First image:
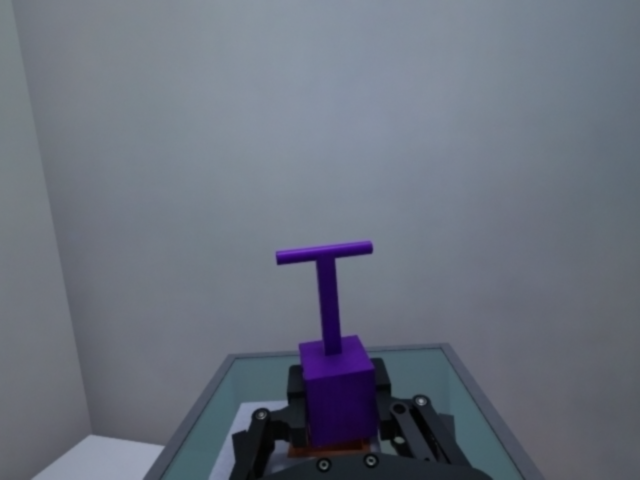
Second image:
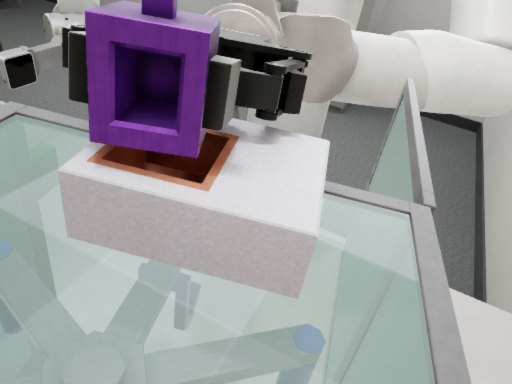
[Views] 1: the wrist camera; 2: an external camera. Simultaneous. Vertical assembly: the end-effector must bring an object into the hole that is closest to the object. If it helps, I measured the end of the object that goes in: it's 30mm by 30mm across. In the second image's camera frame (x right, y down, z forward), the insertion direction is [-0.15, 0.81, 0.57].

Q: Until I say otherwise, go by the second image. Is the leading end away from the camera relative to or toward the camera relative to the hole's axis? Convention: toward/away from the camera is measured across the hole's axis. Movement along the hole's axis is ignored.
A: Away
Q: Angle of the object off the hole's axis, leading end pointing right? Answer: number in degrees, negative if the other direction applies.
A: -1.7
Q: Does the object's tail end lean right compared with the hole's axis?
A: Yes
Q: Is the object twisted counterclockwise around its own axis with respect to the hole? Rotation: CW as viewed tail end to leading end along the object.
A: Yes
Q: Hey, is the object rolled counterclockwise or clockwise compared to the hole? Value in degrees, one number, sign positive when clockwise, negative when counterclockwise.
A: -10.3
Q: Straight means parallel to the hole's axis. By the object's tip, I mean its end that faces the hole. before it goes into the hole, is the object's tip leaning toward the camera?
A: yes
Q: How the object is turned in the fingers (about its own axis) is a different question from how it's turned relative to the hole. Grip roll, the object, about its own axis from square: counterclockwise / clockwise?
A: Counterclockwise
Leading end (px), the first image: (338, 418)
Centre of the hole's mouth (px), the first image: (329, 427)
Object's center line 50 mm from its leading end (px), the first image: (331, 322)
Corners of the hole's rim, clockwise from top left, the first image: (300, 409), (358, 406), (363, 449), (294, 452)
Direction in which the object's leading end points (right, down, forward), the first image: [0.08, 0.97, 0.23]
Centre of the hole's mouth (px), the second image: (170, 147)
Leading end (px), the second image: (155, 131)
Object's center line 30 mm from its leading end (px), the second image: (160, 30)
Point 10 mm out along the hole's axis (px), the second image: (171, 118)
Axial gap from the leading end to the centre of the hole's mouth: 5 mm
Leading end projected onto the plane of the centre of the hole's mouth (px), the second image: (155, 144)
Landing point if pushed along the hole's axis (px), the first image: (339, 426)
